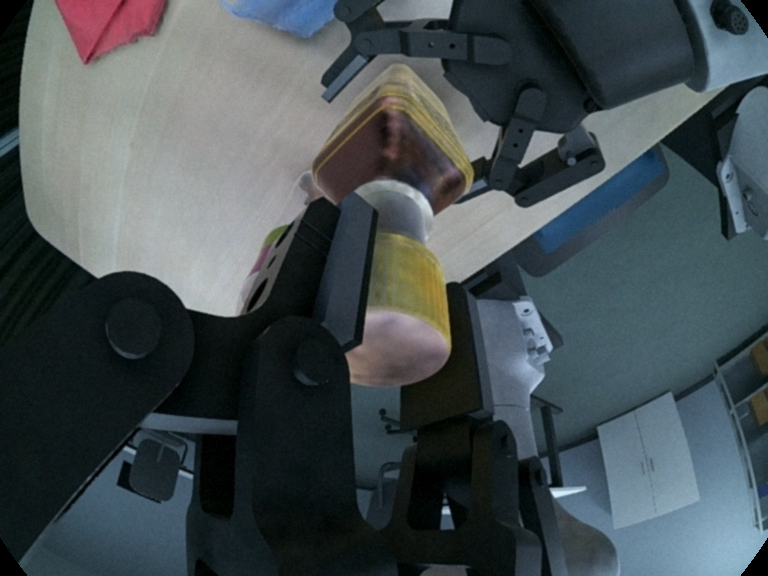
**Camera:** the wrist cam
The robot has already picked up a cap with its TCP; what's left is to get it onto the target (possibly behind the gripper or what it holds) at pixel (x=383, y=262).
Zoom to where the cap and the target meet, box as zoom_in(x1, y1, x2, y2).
zoom_in(230, 150, 500, 420)
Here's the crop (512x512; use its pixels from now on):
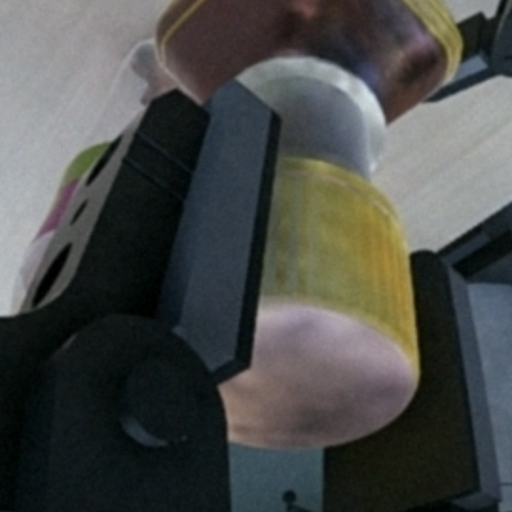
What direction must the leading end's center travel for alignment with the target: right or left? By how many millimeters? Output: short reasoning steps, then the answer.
Leading end at (288, 251), target at (291, 213)
Gap along the axis ≈ 12.4 mm
Pushed straight on, it lands at (293, 193)
Its miss has a component of 0.1 px right
Scale that way ≈ 6.53 px/mm
Offset = 0.1 / 6.53 = 0.0 mm
Final answer: 0.0 mm
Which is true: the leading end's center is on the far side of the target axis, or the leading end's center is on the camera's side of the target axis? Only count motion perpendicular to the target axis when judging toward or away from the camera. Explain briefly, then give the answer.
Leading end at (288, 251), target at (291, 213)
Gap along the axis ≈ 12.4 mm
Pushed straight on, it lands at (293, 193)
Its miss has a component of 19.6 px towards the camera
Scale that way ≈ 4.94 px/mm
Offset = 19.6 / 4.94 = 4.0 mm
Final answer: Camera's side
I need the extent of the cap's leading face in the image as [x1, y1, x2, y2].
[171, 155, 405, 324]
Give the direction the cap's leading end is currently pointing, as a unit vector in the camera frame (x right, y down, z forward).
[0.04, -0.72, 0.70]
